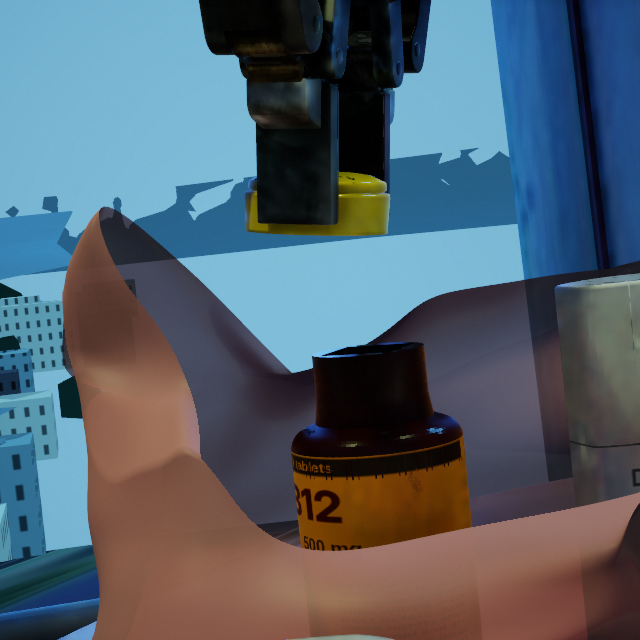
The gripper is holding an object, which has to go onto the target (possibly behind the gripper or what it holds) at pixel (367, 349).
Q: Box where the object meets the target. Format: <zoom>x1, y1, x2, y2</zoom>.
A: <zoom>220, 130, 500, 410</zoom>
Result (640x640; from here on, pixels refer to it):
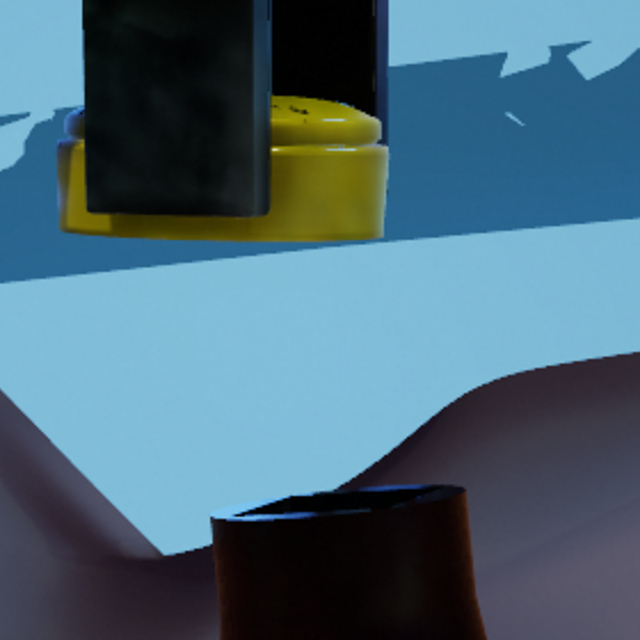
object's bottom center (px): (221, 233)
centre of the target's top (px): (337, 501)
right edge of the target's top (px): (467, 488)
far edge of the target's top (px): (335, 489)
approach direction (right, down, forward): [0.10, 0.99, 0.07]
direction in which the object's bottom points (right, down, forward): [-0.02, 0.99, 0.11]
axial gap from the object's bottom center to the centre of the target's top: 34 mm
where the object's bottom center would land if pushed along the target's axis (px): (248, 507)
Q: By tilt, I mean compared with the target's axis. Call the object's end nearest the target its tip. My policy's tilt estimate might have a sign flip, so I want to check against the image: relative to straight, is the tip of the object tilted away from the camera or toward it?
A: The tip is tilted away from the camera.
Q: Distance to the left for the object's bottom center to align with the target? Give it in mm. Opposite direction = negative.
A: -11
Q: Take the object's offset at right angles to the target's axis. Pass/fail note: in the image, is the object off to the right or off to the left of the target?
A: Off to the left
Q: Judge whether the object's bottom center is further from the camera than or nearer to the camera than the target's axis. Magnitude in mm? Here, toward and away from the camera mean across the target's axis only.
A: Hard to tell from this view: somewhere between 2 mm further and 15 mm further. A closer look or another angle would help.
